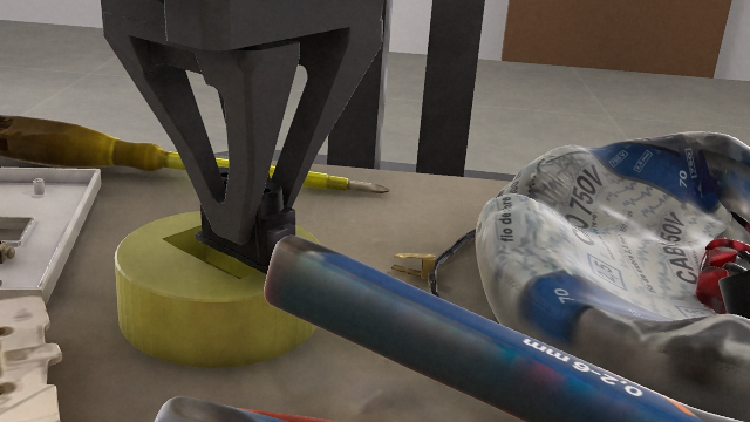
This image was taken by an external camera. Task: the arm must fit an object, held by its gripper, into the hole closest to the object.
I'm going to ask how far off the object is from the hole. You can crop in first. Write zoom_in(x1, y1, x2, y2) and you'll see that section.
zoom_in(110, 132, 400, 422)
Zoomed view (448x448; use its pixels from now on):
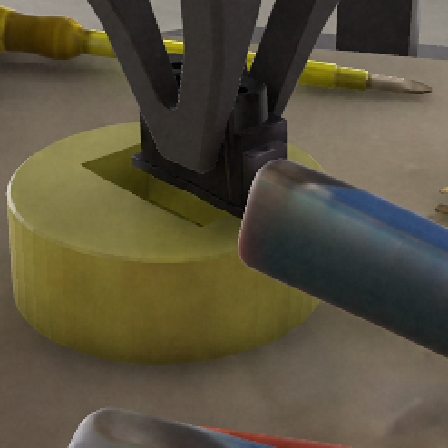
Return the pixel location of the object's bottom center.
(218, 181)
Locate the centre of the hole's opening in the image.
(172, 181)
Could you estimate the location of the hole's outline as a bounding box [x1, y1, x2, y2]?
[77, 140, 269, 228]
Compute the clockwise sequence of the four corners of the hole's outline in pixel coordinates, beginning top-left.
(77, 165), (148, 140), (269, 197), (199, 228)
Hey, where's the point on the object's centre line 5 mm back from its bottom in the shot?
(218, 161)
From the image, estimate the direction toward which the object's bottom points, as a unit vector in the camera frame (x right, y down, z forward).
[-0.06, 0.92, 0.39]
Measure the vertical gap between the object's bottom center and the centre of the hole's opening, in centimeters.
0.48 cm
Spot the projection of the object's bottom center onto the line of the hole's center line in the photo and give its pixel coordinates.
(172, 163)
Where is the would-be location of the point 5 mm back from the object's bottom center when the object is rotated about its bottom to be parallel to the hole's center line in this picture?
(218, 161)
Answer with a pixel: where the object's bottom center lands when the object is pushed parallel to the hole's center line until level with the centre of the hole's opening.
(218, 200)
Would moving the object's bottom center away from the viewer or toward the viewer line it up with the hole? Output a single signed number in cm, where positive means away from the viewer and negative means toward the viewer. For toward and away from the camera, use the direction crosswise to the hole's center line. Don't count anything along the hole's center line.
1.00
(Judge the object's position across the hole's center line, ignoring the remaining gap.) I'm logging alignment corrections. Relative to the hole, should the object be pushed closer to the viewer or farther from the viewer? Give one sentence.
It should be pushed farther from the viewer.
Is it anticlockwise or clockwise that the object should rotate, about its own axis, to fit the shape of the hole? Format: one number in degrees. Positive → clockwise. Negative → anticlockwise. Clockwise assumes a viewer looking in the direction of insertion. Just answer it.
-0.7
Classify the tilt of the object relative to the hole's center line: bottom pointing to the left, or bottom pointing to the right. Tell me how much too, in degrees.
Right, 0.6°
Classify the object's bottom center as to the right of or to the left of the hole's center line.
Right
